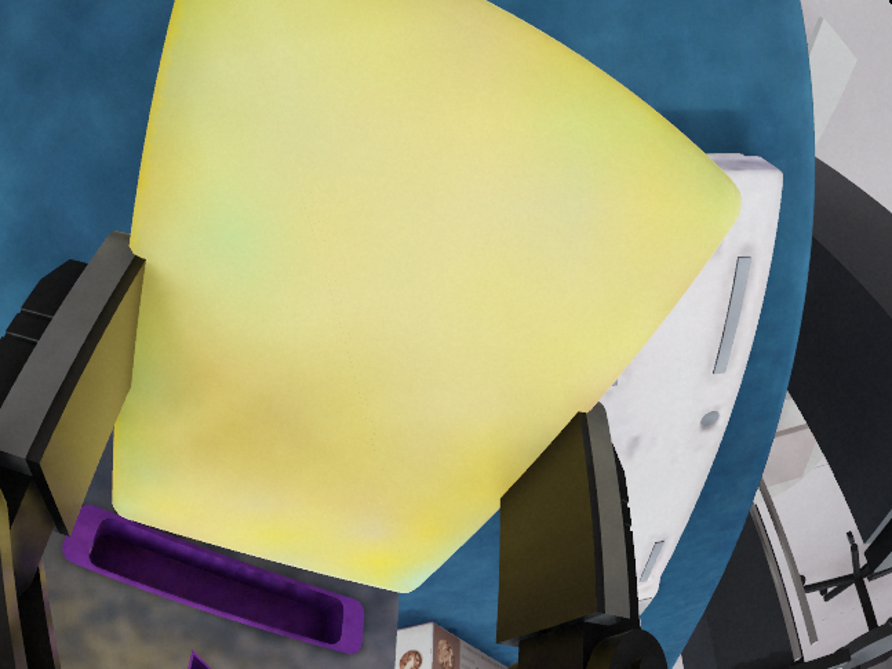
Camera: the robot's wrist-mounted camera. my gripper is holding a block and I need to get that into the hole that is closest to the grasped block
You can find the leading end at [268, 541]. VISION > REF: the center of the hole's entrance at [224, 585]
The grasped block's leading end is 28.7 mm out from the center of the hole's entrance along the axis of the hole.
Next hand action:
Swing the block's back end 8° right and 5° down in the image, pivoting on its leading end. Then slide it straight in.
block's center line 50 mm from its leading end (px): [352, 375]
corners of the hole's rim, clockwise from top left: [103, 514], [345, 600], [340, 646], [84, 562]
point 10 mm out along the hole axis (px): [236, 572]
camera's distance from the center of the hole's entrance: 14.0 cm
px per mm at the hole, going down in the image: 3.5
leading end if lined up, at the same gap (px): [265, 543]
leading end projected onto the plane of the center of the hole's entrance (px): [226, 583]
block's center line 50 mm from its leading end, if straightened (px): [397, 406]
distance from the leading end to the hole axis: 1 mm
